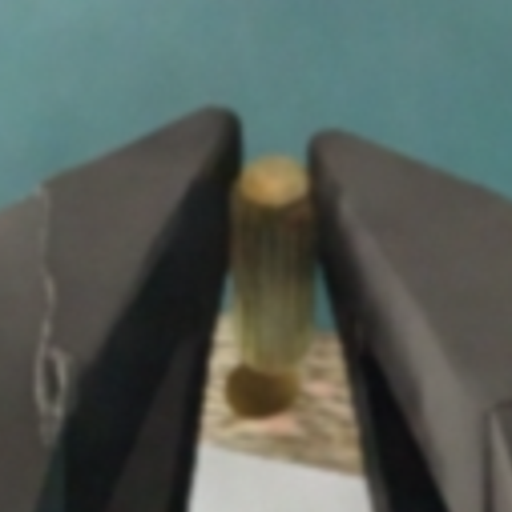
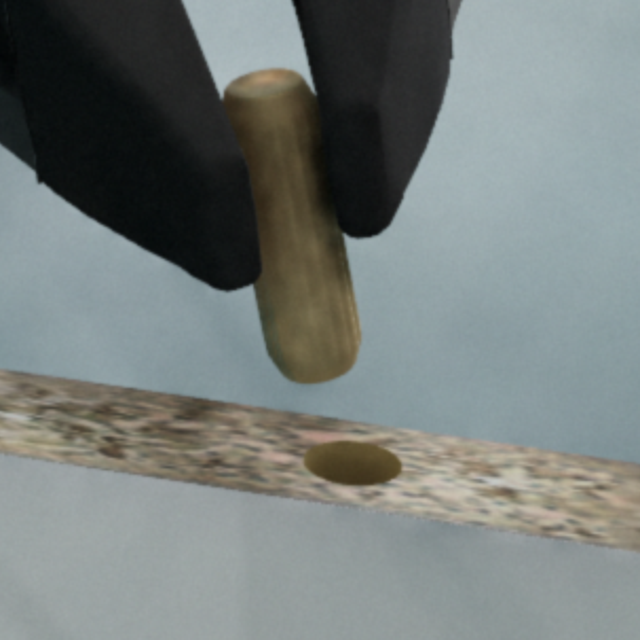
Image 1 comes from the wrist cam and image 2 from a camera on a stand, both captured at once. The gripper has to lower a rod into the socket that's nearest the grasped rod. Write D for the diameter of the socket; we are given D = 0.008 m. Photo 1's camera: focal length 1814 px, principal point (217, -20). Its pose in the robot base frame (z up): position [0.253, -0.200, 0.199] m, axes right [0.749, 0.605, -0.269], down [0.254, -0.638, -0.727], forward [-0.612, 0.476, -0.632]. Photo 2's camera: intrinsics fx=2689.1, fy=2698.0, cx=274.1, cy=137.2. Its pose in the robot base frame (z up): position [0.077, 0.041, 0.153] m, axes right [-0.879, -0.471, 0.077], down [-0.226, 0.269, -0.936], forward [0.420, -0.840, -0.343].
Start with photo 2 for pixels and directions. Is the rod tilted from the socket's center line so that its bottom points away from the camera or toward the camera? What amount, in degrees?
Away, 3 deg

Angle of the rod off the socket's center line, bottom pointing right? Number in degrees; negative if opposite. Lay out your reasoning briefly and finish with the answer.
Bottom at (319, 367)
20 mm back along its center line: (274, 139)
If it were straight, that would be at (340, 133)
The difference has a component of 65.2 px left
At about 12.87 px/mm, that's 65.2 / 12.87 = 5.1 mm
Its back end leans asin(5.1 / 20) = 15° that way, so its bottom points right
Answer: 15
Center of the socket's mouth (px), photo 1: (262, 386)
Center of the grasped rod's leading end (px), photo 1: (272, 349)
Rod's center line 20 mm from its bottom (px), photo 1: (274, 214)
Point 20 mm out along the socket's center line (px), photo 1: (207, 261)
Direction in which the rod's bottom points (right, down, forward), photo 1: [0.01, 0.74, 0.67]
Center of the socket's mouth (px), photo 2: (352, 463)
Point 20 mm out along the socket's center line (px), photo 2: (374, 234)
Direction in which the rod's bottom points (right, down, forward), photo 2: [0.18, 0.91, 0.37]
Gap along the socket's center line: 7.8 mm
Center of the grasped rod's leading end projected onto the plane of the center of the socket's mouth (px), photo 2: (311, 454)
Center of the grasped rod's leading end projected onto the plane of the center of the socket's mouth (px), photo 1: (292, 396)

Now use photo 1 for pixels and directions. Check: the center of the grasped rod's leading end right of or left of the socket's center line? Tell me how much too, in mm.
Right, 2.4 mm
